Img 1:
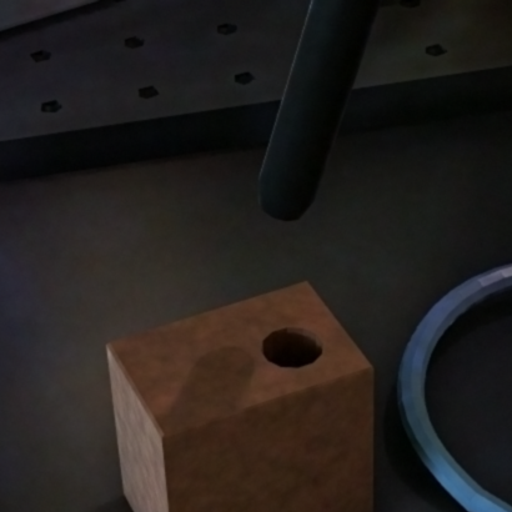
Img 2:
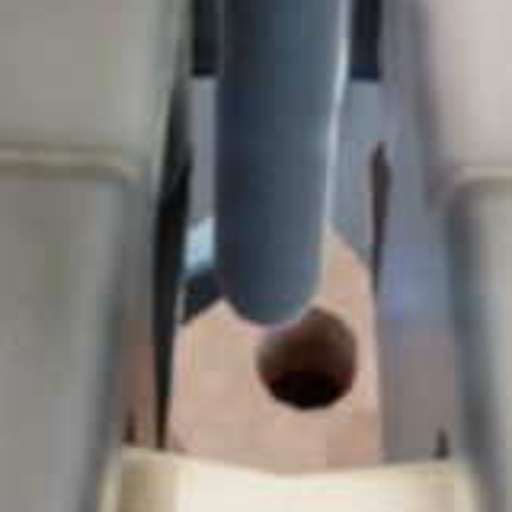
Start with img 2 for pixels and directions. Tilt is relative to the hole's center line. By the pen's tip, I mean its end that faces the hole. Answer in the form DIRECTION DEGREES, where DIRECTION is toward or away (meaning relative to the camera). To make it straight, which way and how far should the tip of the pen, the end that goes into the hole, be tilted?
away 16
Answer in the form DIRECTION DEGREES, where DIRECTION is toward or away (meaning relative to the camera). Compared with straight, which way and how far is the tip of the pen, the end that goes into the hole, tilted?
toward 16
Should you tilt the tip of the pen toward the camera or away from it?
away
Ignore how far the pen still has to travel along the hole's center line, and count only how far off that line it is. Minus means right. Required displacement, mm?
-4.2 mm
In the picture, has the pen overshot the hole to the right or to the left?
It has overshot to the left.
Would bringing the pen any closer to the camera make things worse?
Yes
